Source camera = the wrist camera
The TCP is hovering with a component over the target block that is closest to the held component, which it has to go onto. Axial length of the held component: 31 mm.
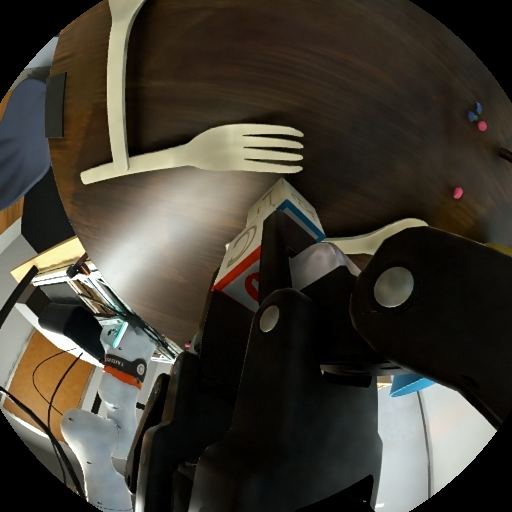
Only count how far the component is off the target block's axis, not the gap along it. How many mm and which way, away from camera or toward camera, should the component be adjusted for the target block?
1.1 mm toward the camera.
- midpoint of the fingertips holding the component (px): (262, 255)
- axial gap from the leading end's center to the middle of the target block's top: 3.4 mm
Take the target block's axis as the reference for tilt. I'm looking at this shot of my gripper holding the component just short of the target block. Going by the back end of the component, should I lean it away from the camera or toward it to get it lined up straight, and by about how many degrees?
Away from the camera, 4.1°
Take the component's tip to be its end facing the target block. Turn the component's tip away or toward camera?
toward
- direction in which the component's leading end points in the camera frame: [0.13, -0.59, 0.80]
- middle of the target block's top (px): (285, 238)
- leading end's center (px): (272, 245)
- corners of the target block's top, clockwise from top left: (242, 240), (287, 198), (328, 237), (284, 270)
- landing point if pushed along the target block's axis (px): (272, 240)
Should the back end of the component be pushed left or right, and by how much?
Right, 2.8°
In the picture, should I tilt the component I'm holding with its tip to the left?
Yes
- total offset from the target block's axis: 6.4 mm
